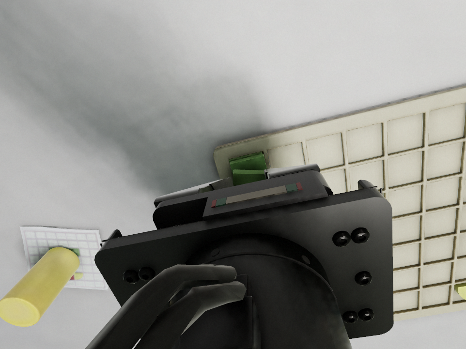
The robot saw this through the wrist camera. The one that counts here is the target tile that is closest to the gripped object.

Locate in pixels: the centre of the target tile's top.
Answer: (250, 175)

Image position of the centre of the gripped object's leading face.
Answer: (250, 185)

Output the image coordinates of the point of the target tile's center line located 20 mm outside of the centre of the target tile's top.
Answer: (251, 187)

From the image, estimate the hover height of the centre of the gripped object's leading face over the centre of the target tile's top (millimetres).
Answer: 10 mm

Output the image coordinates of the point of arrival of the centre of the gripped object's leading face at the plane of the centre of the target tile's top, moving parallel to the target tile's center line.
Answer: (250, 179)

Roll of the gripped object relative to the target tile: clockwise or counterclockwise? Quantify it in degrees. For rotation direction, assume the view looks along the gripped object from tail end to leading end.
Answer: Clockwise, 16.6°

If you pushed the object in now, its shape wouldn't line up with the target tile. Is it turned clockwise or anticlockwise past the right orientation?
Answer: It's turned clockwise past it.

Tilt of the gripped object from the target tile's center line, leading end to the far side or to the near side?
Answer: Near side

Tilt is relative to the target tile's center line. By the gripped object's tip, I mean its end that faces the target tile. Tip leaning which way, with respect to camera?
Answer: Toward the camera.

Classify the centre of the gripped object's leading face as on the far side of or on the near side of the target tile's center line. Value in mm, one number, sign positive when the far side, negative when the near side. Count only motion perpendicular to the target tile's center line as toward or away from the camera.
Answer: 3

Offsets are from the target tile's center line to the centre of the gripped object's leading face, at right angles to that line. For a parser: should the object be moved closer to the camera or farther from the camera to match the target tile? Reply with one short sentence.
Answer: It should be moved closer to the camera.

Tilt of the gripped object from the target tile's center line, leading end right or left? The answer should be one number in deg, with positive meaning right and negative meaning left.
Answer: 0.0
